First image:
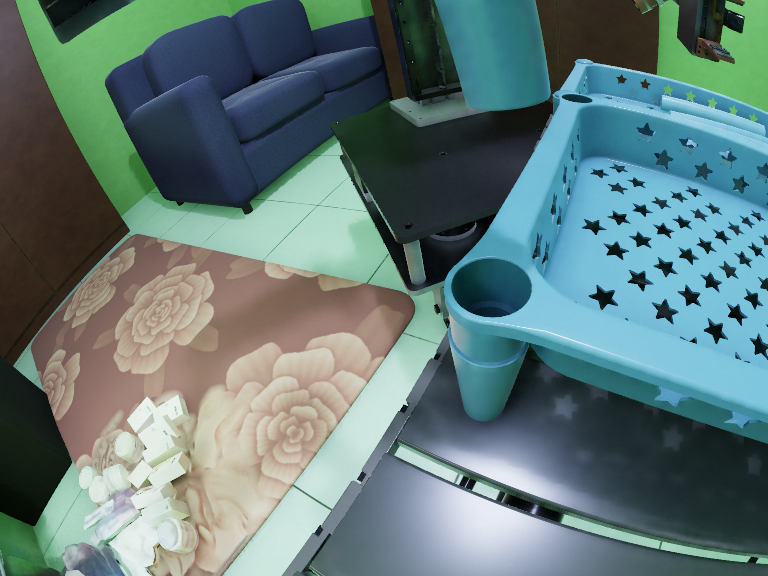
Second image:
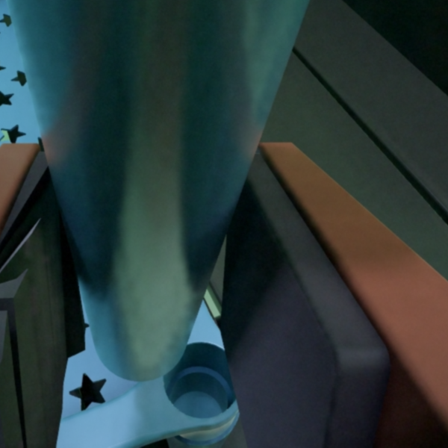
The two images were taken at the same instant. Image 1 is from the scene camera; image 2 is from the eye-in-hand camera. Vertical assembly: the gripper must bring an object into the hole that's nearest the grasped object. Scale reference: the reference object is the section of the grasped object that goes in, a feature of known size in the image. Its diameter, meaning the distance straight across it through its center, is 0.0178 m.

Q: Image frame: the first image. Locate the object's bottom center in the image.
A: (508, 101)

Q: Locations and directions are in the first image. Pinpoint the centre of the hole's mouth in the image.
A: (491, 284)

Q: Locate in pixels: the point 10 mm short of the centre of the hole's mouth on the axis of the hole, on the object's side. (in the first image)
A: (492, 252)

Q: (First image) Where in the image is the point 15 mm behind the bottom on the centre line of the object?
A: (493, 30)

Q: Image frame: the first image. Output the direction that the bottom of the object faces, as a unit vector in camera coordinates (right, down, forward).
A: [0.31, 0.69, 0.65]

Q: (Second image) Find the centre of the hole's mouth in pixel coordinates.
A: (201, 378)

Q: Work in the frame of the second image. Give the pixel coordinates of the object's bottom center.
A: (140, 336)

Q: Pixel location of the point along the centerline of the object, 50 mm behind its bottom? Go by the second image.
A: (147, 195)

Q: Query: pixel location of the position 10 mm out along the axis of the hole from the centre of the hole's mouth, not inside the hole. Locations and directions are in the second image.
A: (203, 363)

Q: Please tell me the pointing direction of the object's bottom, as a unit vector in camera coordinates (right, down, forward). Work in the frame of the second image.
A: [-0.07, 0.51, 0.86]

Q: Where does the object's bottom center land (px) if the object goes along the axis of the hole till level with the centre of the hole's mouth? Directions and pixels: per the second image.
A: (147, 400)

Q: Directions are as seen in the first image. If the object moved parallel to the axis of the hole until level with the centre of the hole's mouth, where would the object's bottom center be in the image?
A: (509, 246)

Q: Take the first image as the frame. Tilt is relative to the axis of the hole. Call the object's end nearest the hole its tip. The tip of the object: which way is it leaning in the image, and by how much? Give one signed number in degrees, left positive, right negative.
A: -6.9°

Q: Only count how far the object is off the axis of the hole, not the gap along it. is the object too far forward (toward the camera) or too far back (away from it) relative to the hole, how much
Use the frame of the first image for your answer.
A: too far back, 14 mm
